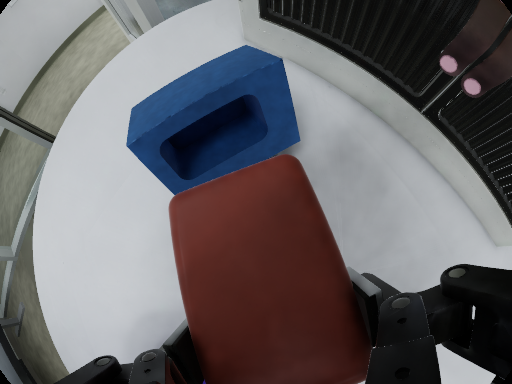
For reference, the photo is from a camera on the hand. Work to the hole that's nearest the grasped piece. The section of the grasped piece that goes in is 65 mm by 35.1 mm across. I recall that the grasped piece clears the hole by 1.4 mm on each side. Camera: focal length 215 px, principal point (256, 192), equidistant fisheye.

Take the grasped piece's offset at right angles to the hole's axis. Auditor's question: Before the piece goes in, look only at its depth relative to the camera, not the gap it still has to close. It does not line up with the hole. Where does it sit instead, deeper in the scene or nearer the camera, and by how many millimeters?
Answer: Deeper in the scene, 2 mm
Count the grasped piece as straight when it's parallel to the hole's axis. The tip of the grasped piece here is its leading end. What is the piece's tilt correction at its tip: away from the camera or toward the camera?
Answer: The tip needs 10° away from the camera.
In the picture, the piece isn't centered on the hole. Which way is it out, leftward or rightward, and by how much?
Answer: Leftward, 3 mm
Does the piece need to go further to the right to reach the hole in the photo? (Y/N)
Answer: Y
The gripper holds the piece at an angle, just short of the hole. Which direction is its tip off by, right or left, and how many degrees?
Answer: Right, 11 degrees
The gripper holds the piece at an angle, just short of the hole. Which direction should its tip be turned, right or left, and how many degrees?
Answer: Left, 11 degrees
